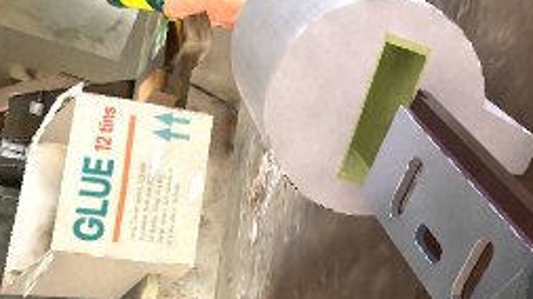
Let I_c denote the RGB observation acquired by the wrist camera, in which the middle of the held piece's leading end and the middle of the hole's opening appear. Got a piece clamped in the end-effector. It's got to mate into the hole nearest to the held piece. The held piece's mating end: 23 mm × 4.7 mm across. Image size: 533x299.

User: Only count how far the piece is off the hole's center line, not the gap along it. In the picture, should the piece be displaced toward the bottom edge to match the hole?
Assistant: No
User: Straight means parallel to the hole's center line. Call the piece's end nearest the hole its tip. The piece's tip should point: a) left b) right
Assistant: b
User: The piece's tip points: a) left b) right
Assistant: a
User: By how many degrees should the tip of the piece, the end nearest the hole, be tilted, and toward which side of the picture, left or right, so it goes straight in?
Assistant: 3° to the right
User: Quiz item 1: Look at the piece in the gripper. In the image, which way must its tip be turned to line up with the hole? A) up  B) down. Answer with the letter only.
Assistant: B
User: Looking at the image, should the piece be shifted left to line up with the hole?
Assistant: No
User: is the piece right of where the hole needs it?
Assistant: no
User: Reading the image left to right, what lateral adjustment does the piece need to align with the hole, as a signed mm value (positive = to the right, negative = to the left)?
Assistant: +1.5 mm
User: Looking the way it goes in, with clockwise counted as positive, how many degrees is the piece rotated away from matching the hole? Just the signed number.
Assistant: +2
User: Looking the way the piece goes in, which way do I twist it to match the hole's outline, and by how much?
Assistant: Counterclockwise, 2°
